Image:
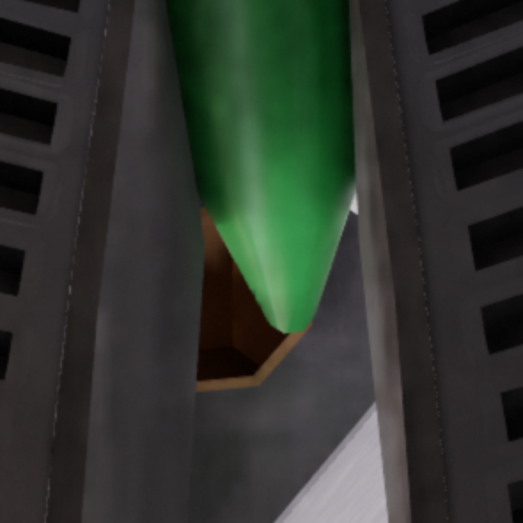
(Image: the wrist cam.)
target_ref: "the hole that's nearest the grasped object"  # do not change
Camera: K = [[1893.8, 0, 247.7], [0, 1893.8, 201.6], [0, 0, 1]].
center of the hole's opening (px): [204, 296]
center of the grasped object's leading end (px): [291, 316]
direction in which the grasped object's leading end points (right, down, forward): [0.07, 0.60, 0.80]

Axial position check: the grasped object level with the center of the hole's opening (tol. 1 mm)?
no
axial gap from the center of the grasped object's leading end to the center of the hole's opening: 3.9 mm
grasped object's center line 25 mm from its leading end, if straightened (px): [302, 102]
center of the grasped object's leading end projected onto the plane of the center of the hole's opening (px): [289, 343]

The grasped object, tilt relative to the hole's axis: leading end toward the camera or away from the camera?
toward

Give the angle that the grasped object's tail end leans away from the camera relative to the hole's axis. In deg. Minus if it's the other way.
6

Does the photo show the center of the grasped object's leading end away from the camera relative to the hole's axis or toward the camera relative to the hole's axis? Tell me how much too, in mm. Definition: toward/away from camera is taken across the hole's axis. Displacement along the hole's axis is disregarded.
toward, 3.4 mm

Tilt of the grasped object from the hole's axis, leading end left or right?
right

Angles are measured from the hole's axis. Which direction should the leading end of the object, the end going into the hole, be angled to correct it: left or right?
left
